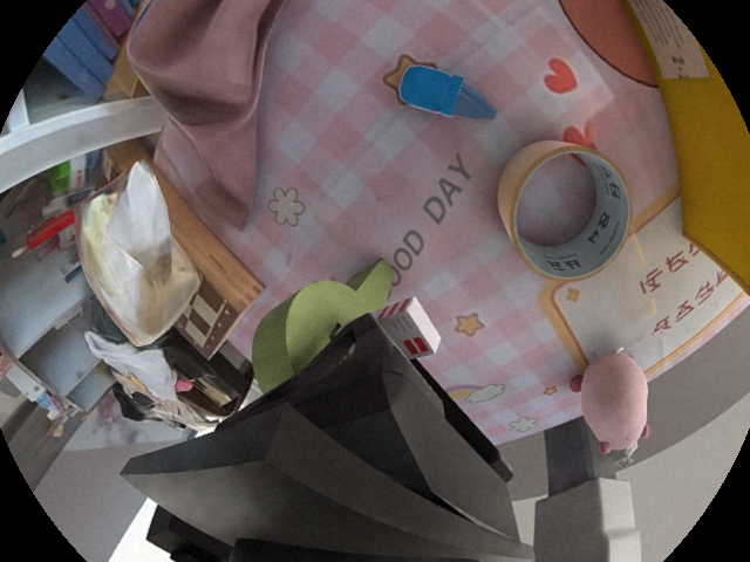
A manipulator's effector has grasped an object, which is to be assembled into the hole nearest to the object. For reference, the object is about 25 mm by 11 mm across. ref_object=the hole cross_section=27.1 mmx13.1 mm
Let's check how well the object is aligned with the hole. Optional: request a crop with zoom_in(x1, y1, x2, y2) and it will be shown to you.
zoom_in(310, 270, 470, 430)
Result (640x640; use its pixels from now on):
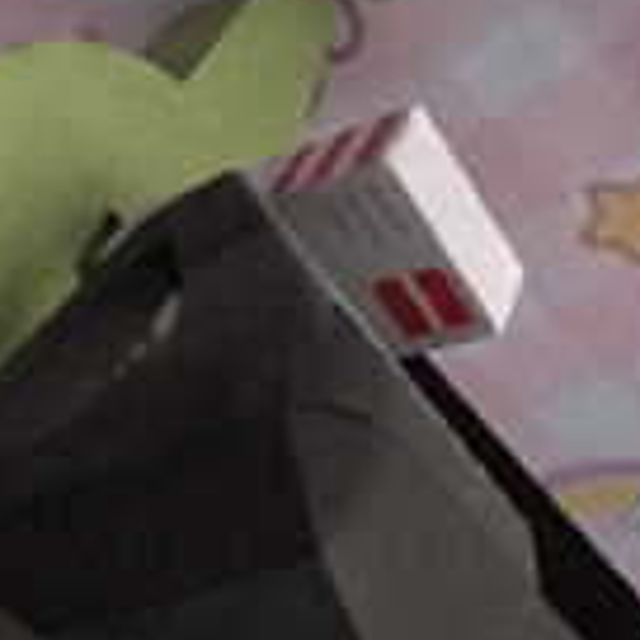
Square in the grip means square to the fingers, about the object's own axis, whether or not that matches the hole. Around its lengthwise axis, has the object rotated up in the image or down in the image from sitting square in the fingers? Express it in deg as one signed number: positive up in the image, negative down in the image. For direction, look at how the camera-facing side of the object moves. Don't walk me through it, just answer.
+6
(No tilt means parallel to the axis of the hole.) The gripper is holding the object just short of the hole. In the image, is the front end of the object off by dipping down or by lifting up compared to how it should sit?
up
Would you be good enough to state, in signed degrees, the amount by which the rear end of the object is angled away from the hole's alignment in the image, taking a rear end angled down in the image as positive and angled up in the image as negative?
+5°
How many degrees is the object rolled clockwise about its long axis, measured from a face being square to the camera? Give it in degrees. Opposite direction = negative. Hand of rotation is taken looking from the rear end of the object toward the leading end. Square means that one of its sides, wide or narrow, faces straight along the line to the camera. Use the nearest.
-30
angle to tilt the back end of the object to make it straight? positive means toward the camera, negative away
-6°
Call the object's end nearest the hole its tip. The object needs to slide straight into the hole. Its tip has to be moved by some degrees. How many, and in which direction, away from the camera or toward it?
6 degrees, toward the camera.
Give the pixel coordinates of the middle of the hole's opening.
[157, 307]
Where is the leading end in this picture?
[170, 301]
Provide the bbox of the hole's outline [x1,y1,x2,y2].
[72, 206, 233, 406]
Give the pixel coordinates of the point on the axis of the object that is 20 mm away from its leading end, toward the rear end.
[282, 271]
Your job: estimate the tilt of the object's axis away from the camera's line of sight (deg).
44
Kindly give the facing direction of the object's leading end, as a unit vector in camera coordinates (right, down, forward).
[-0.73, 0.33, 0.60]
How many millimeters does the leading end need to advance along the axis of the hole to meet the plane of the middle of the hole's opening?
3 mm
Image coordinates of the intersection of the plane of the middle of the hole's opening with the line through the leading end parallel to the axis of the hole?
[155, 307]
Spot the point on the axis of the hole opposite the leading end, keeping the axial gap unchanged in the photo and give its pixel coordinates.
[172, 301]
